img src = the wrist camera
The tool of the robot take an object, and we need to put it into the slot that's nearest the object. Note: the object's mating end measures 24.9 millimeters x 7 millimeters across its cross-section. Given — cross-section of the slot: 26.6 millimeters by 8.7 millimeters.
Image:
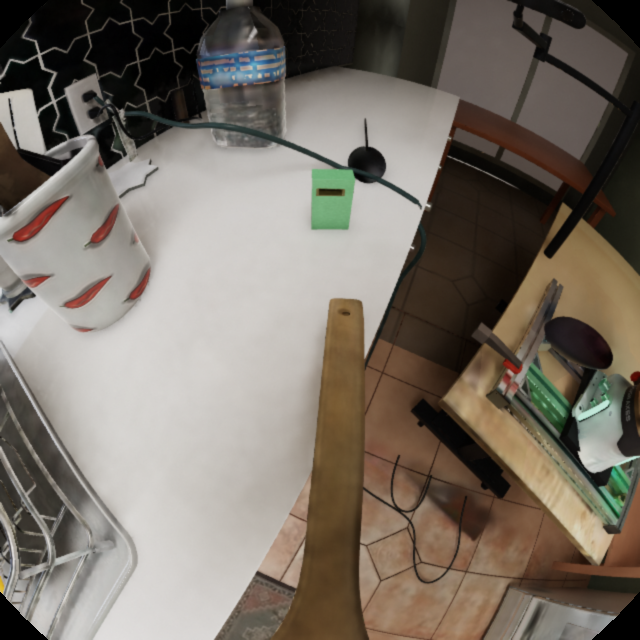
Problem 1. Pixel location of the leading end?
(345, 301)
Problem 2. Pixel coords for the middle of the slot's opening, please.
(330, 192)
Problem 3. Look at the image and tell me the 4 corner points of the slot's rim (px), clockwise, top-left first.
(318, 189), (342, 189), (342, 195), (318, 195)
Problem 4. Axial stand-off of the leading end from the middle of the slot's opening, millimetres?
153.4 mm
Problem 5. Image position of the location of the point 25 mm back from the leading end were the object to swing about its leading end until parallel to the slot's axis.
(349, 330)
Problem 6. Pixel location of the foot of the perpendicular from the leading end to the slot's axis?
(345, 304)
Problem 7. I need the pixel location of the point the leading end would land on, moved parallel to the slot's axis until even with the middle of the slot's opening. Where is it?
(330, 189)
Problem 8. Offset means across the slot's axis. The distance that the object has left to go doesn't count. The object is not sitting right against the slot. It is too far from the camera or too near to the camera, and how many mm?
Too near to the camera, by 3.5 mm.
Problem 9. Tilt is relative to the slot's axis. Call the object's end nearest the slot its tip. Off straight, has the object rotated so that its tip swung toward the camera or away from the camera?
Away from the camera
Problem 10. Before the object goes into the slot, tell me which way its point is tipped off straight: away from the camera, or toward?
Away
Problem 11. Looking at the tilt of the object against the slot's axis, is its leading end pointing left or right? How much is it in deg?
4° right
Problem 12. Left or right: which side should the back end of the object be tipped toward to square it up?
Right
